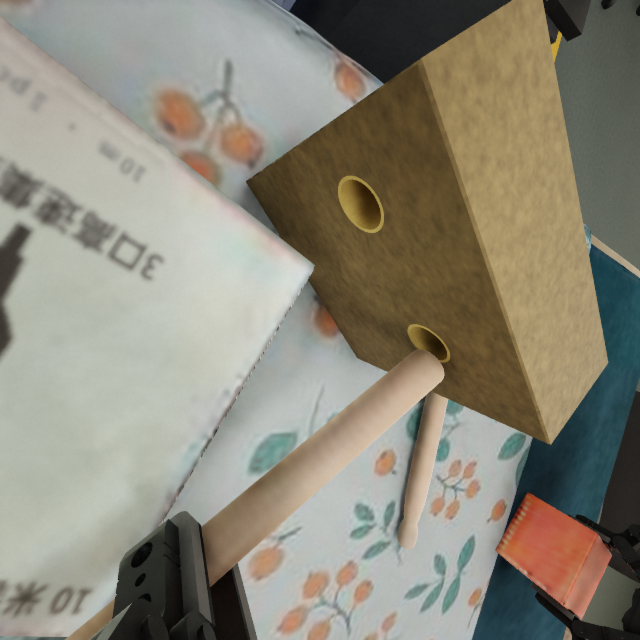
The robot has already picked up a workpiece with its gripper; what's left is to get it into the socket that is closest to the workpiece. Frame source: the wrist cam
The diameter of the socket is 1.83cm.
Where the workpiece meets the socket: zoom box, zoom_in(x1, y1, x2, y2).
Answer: zoom_in(340, 310, 500, 470)
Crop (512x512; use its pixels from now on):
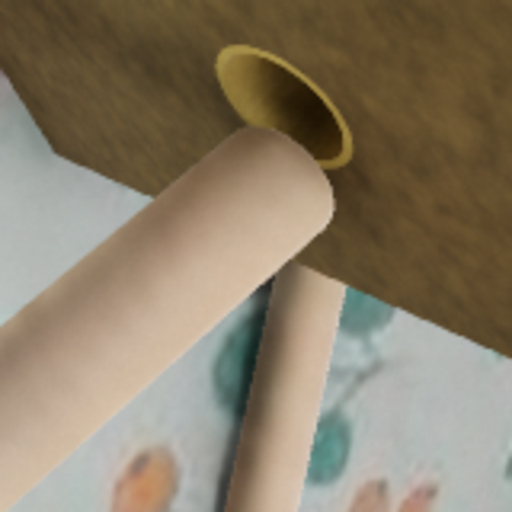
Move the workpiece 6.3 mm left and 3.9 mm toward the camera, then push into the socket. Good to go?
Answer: No. Tilt the workpiece's rear end 6 deg right, pivoting on its leading end. Then make that move, and slide it straight in.
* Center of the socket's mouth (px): (281, 107)
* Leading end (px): (300, 160)
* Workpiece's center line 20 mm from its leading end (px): (190, 255)
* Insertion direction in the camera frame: [0.72, -0.63, 0.29]
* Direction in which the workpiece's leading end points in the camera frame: [0.78, -0.56, 0.27]
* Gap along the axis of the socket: 2.1 mm
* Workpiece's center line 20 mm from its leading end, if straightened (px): (201, 267)
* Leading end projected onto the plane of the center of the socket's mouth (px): (310, 150)
